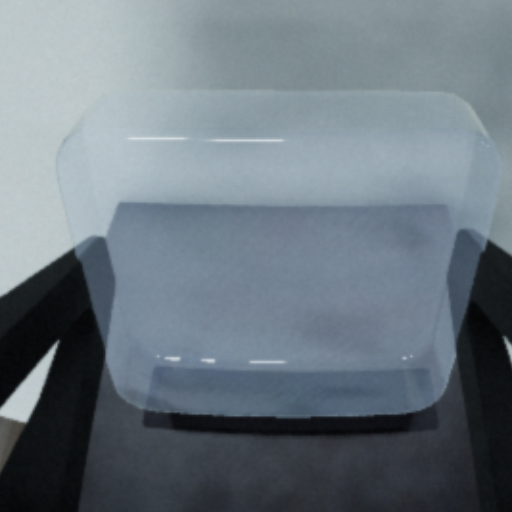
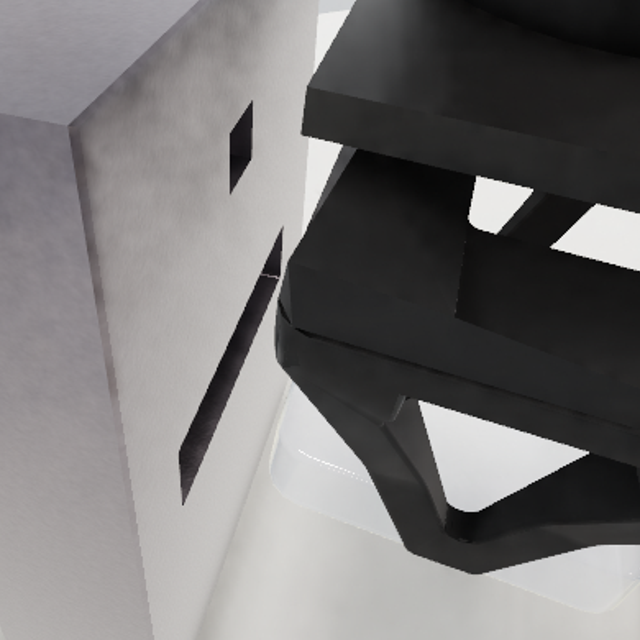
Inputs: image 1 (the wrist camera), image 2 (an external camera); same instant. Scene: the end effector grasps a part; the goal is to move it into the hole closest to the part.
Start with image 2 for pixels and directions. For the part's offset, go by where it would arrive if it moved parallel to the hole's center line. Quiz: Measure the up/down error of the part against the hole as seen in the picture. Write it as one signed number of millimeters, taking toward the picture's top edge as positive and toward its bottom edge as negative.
+6 mm
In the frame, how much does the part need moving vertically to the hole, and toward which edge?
6 mm, toward the bottom edge
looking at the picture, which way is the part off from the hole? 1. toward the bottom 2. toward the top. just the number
2
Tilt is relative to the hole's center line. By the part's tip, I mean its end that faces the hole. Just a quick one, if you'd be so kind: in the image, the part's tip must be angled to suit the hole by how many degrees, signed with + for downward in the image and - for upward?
+4°
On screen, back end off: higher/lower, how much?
Lower, 4°
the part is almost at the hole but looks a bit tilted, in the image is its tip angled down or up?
its tip is angled up.
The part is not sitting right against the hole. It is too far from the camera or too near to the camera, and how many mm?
Too near to the camera, by 3 mm.
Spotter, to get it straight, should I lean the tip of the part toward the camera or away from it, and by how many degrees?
Away from the camera, 4°
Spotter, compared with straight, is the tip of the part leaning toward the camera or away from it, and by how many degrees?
Toward the camera, 4°
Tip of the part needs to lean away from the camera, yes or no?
Yes
